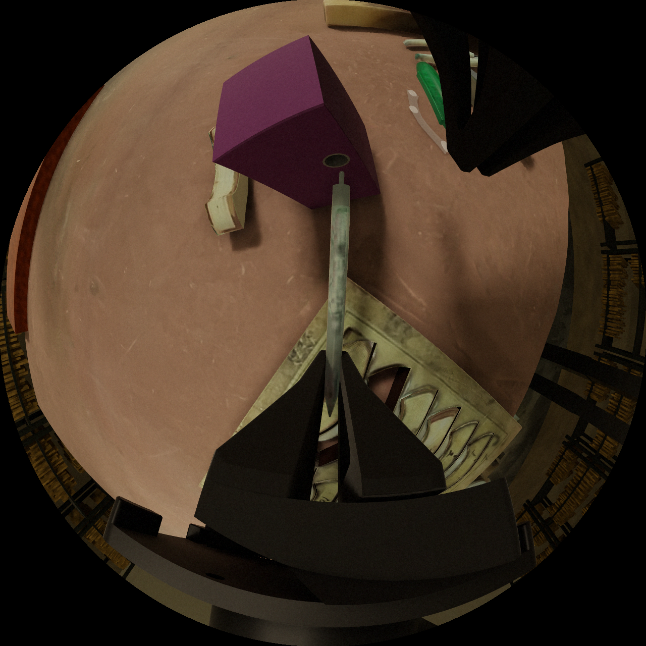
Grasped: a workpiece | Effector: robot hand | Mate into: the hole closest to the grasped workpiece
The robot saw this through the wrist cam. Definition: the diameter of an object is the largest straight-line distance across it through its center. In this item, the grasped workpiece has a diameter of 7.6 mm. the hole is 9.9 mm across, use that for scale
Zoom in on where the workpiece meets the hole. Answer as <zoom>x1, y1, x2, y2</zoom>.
<zoom>290, 140, 390, 240</zoom>
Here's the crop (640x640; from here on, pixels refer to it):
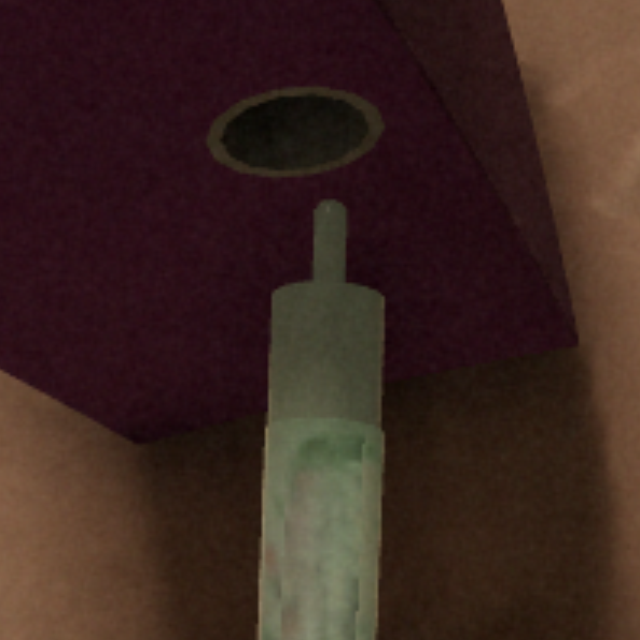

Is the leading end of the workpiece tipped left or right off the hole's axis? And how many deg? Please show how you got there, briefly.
Leading end at (331, 200)
20 mm back along its center line: (322, 481)
If it were straight, that would be at (373, 468)
The difference has a component of 53.0 px left
At about 15.88 px/mm, that's 53.0 / 15.88 = 3.3 mm
Its tail end leans asin(3.3 / 20) = 9° that way, so its leading end points right
Answer: right, 9 deg

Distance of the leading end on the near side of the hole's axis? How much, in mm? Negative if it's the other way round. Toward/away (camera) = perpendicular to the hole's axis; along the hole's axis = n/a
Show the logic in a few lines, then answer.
Leading end at (331, 200), hole at (295, 133)
Gap along the axis ≈ 6.0 mm
Pushed straight in, it lands at (318, 130)
Its miss has a component of 0.9 px to the near side
Scale that way ≈ 7.51 px/mm
Offset = 0.9 / 7.51 = 0.1 mm
Answer: 0.1

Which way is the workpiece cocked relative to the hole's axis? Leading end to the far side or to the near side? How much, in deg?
near side, 8 deg
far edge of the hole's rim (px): (302, 169)
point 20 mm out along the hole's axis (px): (335, 386)
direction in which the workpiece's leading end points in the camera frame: [0.04, -0.95, -0.30]
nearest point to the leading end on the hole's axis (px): (307, 204)
